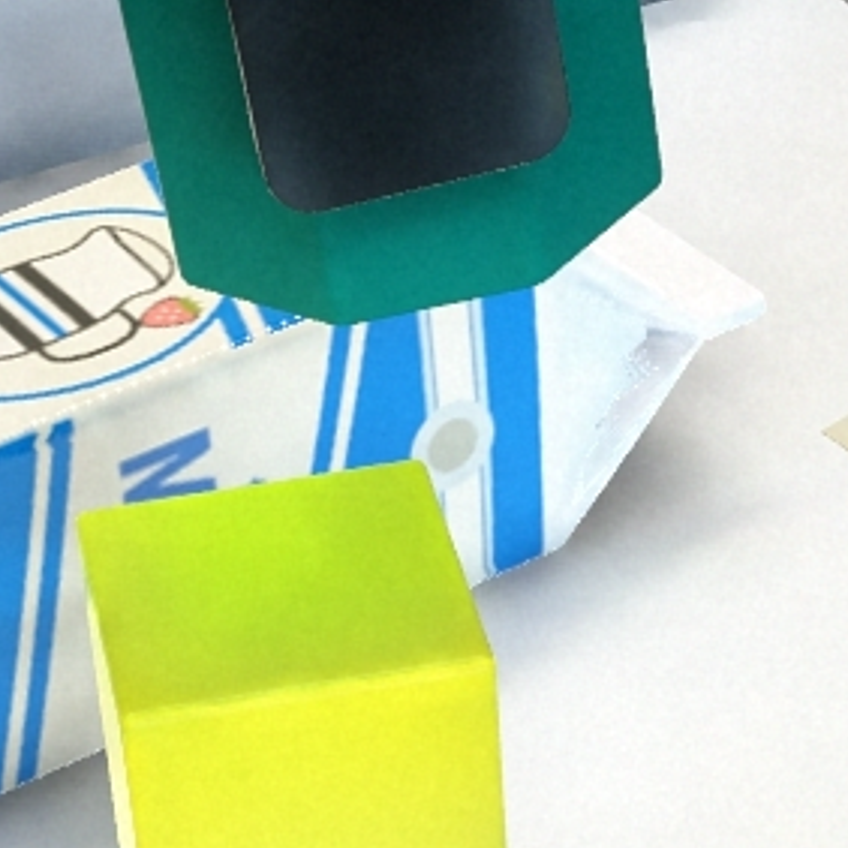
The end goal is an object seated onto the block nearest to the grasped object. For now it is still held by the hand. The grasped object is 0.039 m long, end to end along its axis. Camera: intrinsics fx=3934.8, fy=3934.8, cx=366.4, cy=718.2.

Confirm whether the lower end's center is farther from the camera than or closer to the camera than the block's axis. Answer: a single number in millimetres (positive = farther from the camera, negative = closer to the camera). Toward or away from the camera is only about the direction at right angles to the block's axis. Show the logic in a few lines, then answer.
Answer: Lower end at (411, 188), block at (278, 581)
Gap along the axis ≈ 23.8 mm
Pushed straight on, it lands at (429, 440)
Its miss has a component of 127.3 px farther from the camera
Scale that way ≈ 6.98 px/mm
Offset = 127.3 / 6.98 = 18.2 mm
So: 18.2
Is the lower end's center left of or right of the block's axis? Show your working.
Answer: Lower end at (411, 188), block at (278, 581)
Gap along the axis ≈ 23.8 mm
Pushed straight on, it lands at (429, 440)
Its miss has a component of 162.5 px right
Scale that way ≈ 12.43 px/mm
Offset = 162.5 / 12.43 = 13.1 mm
So: right
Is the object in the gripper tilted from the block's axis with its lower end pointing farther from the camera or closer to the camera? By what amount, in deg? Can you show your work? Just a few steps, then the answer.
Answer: If it were straight, the object would be seen about 60° from end-on
It's seen about 60° from end-on
Its top leans 60 - 60 = 0°
So: 0 degrees
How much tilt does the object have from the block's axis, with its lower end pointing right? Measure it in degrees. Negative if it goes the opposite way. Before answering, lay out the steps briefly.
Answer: Lower end at (411, 188)
10 mm back along its center line: (391, 76)
If it were straight, that would be at (403, 74)
The difference has a component of 12.2 px left
At about 12.97 px/mm, that's 12.2 / 12.97 = 0.9 mm
Its top leans asin(0.9 / 10) = 5° that way, so its lower end points right
So: 5
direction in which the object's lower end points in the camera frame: [0.16, 0.78, 0.61]
